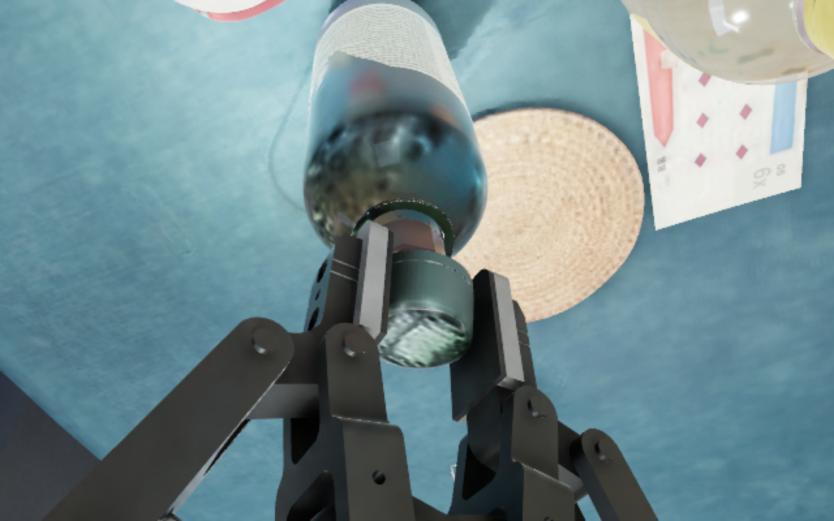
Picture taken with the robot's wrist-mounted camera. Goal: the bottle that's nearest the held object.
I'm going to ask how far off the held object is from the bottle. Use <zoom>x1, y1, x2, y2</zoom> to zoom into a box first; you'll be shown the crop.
<zoom>330, 200, 510, 380</zoom>
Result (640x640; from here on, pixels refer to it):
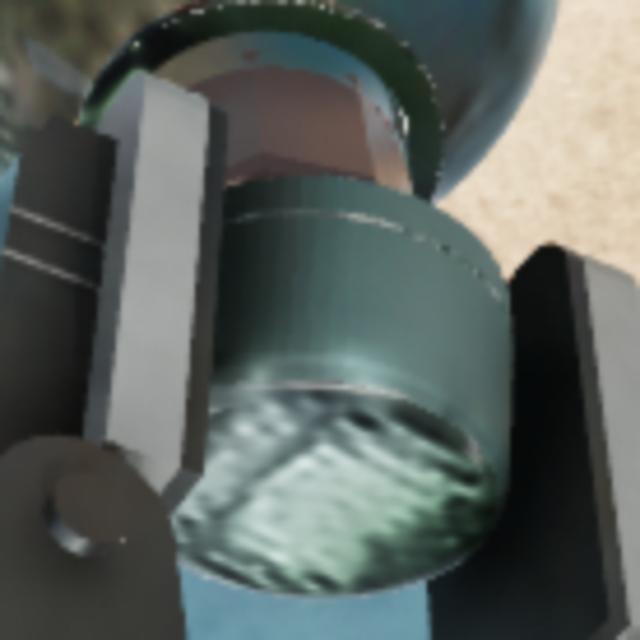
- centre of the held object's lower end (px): (319, 299)
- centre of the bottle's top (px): (275, 277)
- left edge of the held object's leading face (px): (131, 300)
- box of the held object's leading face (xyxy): [130, 171, 510, 413]
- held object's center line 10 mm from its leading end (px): (311, 405)
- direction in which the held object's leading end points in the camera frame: [0.06, -0.75, 0.66]
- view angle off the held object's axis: 51°
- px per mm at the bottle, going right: 12.5
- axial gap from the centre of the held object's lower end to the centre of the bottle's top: 7.6 mm
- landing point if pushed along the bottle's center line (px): (311, 240)

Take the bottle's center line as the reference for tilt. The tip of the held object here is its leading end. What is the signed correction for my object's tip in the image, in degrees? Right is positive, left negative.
-10°

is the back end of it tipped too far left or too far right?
left

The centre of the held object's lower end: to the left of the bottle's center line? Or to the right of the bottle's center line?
right

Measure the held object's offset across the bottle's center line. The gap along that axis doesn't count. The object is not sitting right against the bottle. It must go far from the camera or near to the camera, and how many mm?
Far from the camera, by 3.1 mm.

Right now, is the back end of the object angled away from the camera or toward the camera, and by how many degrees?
Away from the camera, 12 degrees

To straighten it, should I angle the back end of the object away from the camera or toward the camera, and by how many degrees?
Toward the camera, 12 degrees
